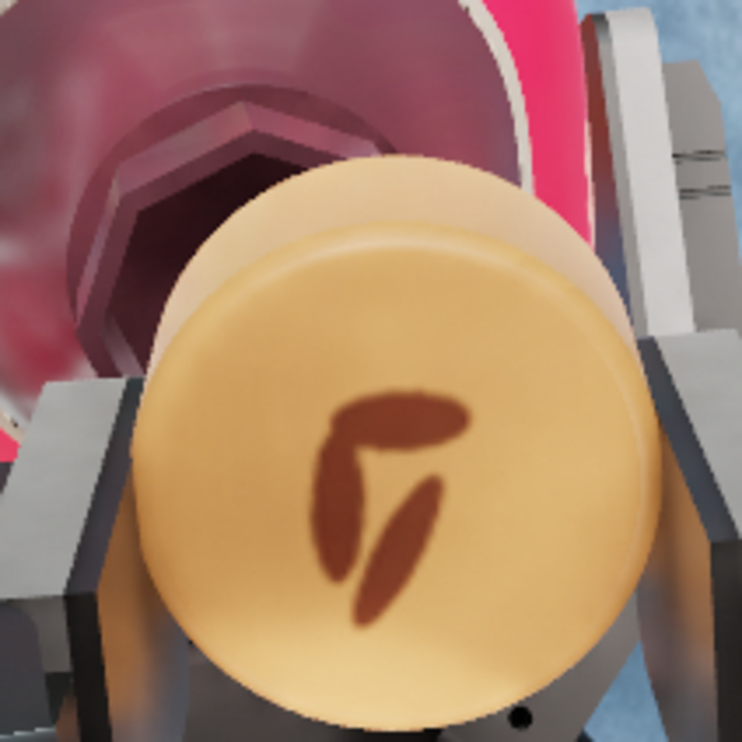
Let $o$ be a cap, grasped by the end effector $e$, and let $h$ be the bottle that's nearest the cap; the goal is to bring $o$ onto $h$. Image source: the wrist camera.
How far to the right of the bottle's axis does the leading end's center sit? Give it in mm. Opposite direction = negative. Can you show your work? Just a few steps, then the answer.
Leading end at [395, 393], bottle at [268, 317]
Gap along the axis ≈ 11.6 mm
Pushed straight on, it lands at [376, 351]
Its miss has a component of 107.5 px right
Scale that way ≈ 15.11 px/mm
Offset = 107.5 / 15.11 = 7.1 mm
Answer: 7.1

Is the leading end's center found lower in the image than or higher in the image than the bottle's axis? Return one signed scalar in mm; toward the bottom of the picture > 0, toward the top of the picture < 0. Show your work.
Leading end at [395, 393], bottle at [268, 317]
Gap along the axis ≈ 11.6 mm
Pushed straight on, it lands at [376, 351]
Its miss has a component of 36.8 px toward the bottom of the picture
Scale that way ≈ 14.77 px/mm
Offset = 36.8 / 14.77 = 2.5 mm
Answer: 2.5

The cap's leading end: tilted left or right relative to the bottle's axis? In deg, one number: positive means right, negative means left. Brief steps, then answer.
Leading end at [395, 393]
10 mm back along its center line: [396, 443]
If it were straight, that would be at [414, 435]
The difference has a component of 18.0 px left
At about 17.05 px/mm, that's 18.0 / 17.05 = 1.1 mm
Its tail end leans asin(1.1 / 10) = 6° that way, so its leading end points right
Answer: 6

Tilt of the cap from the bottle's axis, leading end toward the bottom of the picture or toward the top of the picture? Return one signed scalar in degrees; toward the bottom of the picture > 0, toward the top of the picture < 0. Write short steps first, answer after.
Leading end at [395, 393]
10 mm back along its center line: [396, 443]
If it were straight, that would be at [414, 435]
The difference has a component of 8.3 px toward the bottom of the picture
At about 16.62 px/mm, that's 8.3 / 16.62 = 0.5 mm
Its tail end leans asin(0.5 / 10) = 3° that way, so its leading end points toward the top of the picture
Answer: -3

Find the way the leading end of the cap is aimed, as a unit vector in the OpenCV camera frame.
[-0.04, -0.22, 0.98]

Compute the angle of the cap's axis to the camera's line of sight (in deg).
17 degrees
